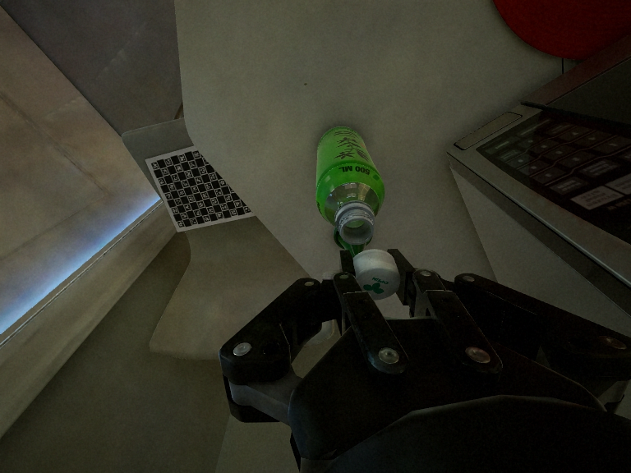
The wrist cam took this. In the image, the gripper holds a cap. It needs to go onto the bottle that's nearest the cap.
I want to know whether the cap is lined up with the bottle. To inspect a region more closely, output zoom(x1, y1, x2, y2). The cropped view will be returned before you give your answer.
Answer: zoom(300, 200, 420, 320)
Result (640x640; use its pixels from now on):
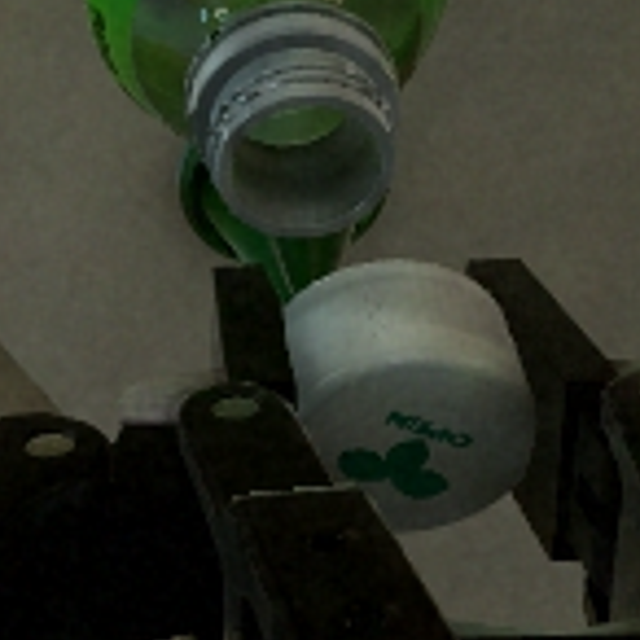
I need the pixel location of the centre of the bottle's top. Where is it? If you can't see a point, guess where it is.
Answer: (305, 170)
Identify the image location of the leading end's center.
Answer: (382, 348)
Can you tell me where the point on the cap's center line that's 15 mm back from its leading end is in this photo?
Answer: (405, 439)
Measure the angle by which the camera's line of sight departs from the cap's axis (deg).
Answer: 44°
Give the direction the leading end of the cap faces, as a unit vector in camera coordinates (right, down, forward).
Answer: [0.02, -0.59, 0.81]
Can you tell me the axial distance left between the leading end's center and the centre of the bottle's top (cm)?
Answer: 3.18 cm
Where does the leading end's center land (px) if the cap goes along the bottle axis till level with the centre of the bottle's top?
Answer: (345, 195)
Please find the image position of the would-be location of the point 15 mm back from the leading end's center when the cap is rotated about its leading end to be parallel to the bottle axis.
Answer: (404, 439)
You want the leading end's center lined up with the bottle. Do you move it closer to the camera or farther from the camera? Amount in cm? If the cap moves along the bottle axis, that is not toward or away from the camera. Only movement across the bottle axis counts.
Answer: closer, 0.59 cm
